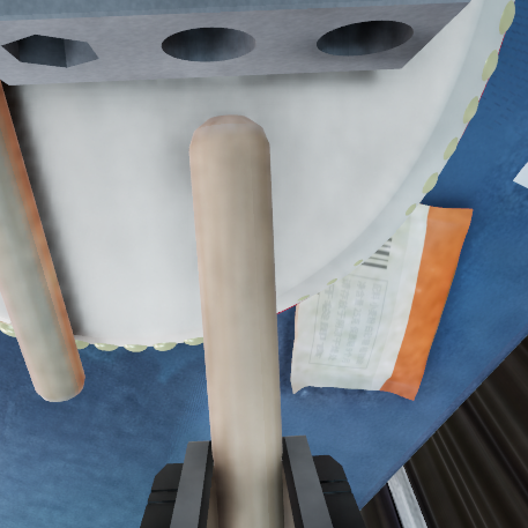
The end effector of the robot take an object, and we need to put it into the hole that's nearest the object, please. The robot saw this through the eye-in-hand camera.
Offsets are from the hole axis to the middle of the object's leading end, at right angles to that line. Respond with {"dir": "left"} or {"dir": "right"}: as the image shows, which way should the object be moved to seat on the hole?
{"dir": "left"}
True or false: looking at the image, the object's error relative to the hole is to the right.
True
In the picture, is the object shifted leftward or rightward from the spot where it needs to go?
It's shifted rightward.
